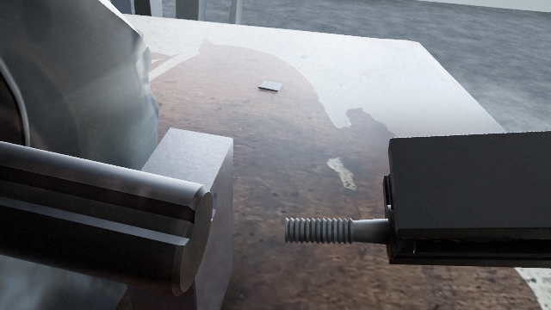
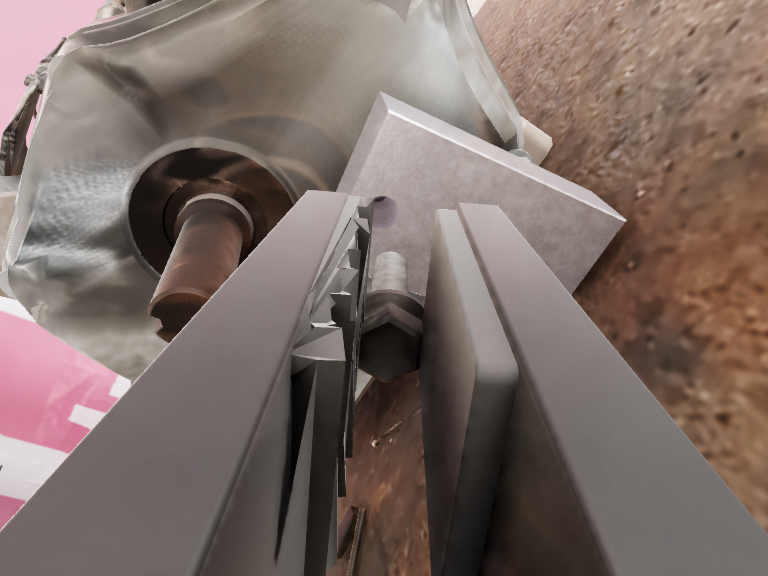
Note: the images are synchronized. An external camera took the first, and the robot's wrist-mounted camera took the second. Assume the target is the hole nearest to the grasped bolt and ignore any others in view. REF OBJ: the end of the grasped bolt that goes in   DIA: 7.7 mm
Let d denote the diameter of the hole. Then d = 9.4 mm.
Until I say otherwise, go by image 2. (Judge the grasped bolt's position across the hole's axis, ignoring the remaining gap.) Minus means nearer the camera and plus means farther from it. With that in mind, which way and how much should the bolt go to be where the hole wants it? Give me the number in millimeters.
-3 mm

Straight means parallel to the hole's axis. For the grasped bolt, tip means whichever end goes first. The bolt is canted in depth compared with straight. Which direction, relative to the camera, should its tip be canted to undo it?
Toward the camera

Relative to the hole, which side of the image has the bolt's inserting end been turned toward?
Right

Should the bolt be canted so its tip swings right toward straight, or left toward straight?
Left

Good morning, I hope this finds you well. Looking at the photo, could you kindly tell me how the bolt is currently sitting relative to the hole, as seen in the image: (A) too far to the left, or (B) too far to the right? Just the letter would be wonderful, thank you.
A

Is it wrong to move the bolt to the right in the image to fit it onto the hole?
No

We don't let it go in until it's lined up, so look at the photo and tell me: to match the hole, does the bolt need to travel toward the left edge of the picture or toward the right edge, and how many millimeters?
Toward the right edge, 1 mm
